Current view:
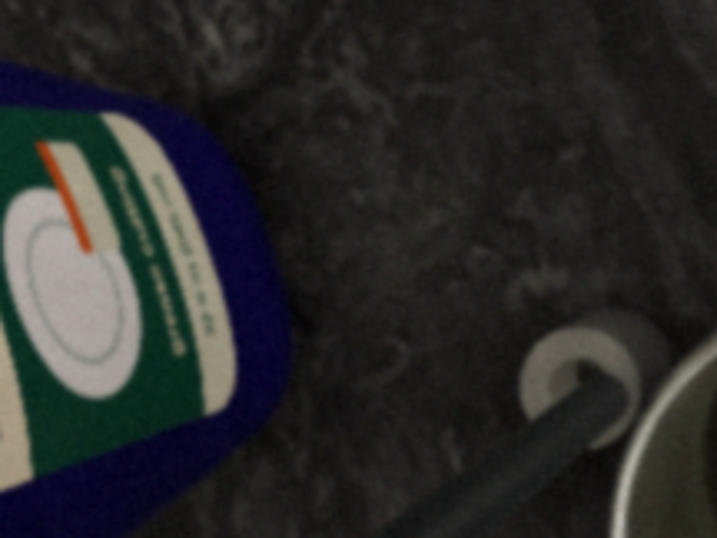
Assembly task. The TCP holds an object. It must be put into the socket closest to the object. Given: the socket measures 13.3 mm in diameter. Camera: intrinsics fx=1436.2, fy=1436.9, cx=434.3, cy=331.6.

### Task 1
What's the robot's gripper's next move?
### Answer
Move the object 0.006 m left and 0.001 m up in the image. Then push it straight in.
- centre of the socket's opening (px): (579, 388)
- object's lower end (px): (604, 398)
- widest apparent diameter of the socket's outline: 64 px
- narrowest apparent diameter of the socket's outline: 61 px
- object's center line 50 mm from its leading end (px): (544, 447)
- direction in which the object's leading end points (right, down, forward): [0.32, -0.13, 0.94]
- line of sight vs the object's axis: 16°
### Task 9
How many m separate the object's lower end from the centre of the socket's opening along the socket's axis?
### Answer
Unclear at this size: probably 0.000 to 0.019 m. A closer look would help.
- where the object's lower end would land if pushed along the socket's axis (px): (606, 397)
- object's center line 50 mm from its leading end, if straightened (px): (546, 444)
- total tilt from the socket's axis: 1°
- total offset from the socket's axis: 0.006 m
